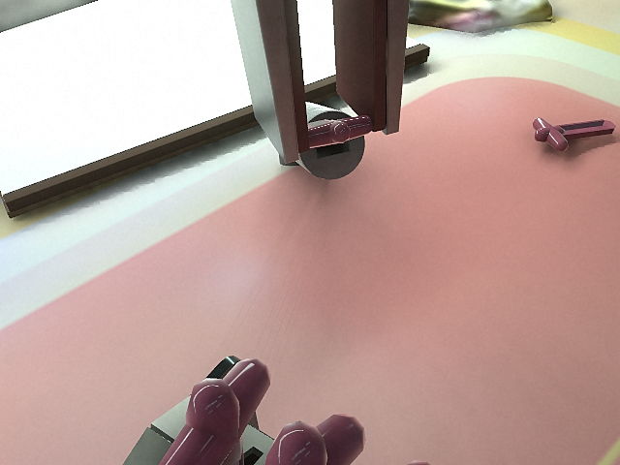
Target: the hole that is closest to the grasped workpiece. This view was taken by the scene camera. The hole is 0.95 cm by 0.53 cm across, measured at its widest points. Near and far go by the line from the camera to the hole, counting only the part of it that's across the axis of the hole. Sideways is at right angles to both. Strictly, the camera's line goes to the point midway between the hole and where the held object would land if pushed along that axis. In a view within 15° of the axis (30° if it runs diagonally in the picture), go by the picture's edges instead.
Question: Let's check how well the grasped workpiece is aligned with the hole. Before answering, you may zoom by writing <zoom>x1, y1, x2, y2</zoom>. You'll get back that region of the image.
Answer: <zoom>270, 60, 390, 180</zoom>
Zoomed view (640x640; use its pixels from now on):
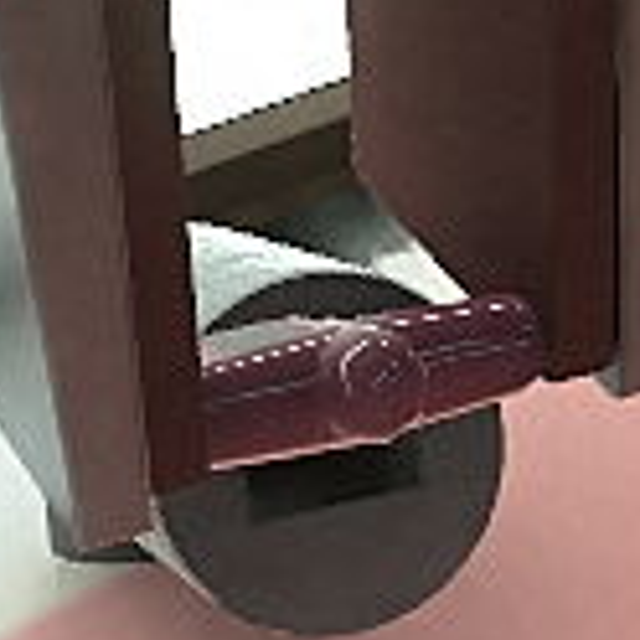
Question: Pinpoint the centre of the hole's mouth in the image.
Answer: (330, 456)
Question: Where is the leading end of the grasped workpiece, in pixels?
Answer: (231, 349)
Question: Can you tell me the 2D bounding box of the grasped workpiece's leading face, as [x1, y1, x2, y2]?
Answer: [176, 318, 285, 380]
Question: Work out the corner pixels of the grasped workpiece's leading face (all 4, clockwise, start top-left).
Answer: (176, 343), (278, 318), (285, 355), (185, 380)
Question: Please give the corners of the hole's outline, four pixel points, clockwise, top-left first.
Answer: (238, 426), (405, 390), (421, 485), (255, 522)
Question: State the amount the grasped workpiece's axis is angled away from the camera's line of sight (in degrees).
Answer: 13
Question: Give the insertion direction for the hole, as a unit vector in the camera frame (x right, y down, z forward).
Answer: [-0.22, -0.26, 0.94]
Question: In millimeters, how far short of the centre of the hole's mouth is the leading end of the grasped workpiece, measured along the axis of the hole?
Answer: 3.2 mm
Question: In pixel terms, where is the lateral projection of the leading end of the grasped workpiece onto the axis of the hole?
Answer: (345, 463)
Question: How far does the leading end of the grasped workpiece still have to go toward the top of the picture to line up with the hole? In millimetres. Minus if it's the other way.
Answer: -2.9
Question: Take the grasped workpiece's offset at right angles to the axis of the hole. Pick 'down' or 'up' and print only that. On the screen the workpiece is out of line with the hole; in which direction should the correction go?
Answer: down
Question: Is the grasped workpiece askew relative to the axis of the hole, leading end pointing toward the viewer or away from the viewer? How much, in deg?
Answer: 1° away
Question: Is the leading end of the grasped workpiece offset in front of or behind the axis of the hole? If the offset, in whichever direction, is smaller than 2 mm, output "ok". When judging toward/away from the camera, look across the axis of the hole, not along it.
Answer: in front
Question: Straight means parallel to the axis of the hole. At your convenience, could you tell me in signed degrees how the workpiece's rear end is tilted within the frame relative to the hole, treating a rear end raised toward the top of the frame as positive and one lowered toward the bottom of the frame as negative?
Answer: +2°
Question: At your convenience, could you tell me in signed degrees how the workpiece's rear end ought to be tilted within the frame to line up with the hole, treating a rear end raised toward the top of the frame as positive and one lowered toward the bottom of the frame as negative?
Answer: -2°
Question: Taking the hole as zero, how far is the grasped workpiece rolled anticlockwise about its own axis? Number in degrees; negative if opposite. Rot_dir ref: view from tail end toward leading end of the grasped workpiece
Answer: +2
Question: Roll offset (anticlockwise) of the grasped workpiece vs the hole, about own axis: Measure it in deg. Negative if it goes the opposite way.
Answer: +2
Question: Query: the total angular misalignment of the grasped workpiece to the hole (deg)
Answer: 2
